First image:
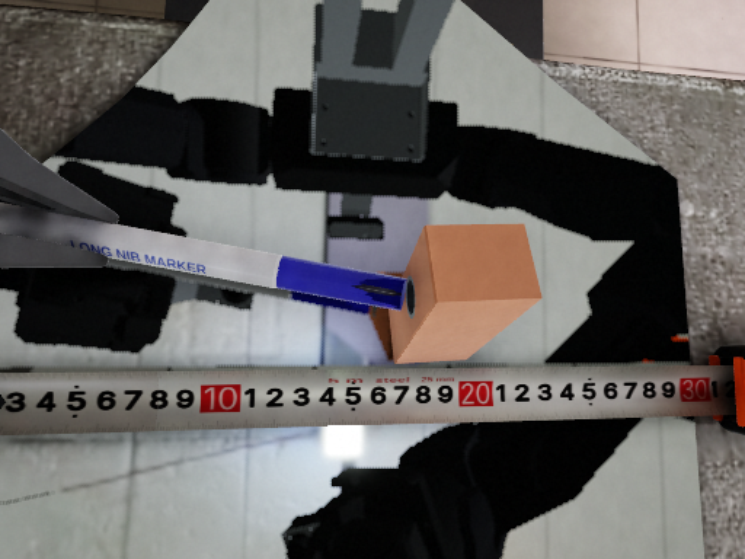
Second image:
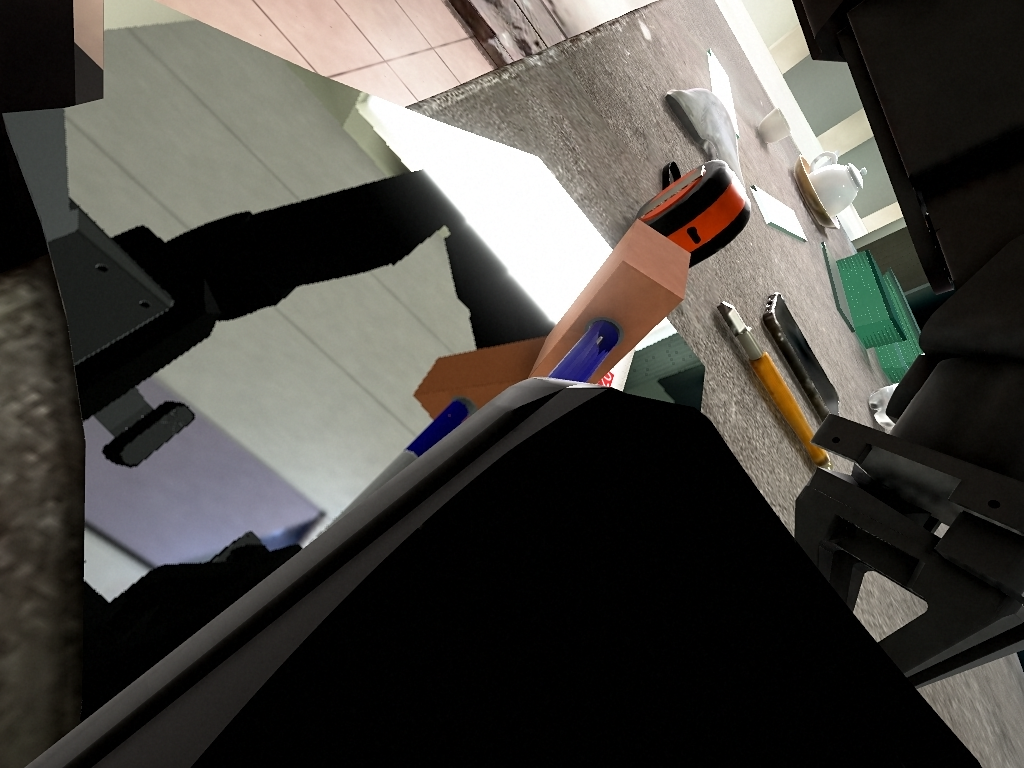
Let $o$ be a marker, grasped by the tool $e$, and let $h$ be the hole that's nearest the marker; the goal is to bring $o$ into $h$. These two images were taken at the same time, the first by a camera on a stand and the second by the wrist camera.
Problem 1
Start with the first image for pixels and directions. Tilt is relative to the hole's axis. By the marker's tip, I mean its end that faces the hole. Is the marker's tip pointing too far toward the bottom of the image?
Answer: Yes
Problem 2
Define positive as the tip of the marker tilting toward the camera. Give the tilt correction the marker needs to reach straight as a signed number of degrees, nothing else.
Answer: -5
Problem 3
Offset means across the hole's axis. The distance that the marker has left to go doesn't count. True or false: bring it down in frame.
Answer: True
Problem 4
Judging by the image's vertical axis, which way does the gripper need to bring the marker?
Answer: Down
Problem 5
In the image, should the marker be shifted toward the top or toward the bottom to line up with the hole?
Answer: Toward the bottom
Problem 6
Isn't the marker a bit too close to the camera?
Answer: Yes
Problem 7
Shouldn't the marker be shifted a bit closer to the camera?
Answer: No
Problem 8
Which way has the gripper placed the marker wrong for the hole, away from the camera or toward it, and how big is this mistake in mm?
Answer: Toward the camera, 1.5 mm.
